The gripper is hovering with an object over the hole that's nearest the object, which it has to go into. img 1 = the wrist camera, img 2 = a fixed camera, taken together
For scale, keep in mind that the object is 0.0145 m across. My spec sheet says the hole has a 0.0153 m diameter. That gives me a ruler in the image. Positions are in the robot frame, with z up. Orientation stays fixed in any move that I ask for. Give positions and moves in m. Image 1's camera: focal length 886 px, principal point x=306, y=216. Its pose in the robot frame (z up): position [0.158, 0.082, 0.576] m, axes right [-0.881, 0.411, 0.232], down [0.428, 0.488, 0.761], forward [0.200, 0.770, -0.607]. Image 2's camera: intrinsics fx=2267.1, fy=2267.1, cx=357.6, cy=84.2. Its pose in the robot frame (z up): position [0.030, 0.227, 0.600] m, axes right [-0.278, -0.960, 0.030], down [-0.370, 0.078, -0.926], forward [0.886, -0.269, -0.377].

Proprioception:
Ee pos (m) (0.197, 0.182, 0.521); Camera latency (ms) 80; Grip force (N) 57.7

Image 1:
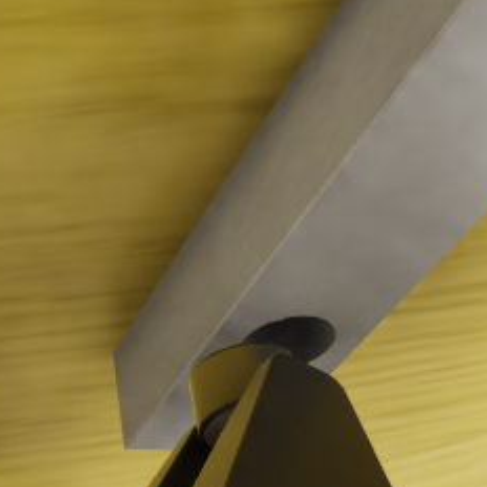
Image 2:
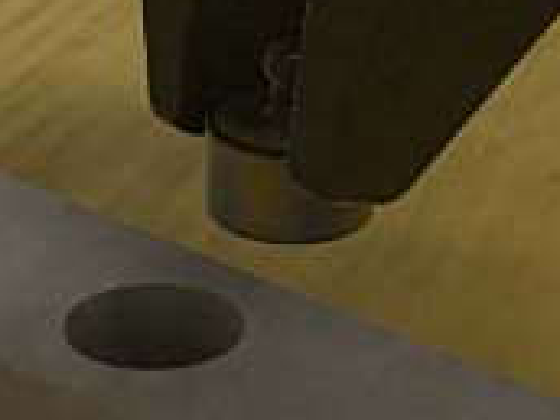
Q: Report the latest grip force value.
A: 57.7 N

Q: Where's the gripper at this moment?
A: (0.197, 0.182, 0.521)
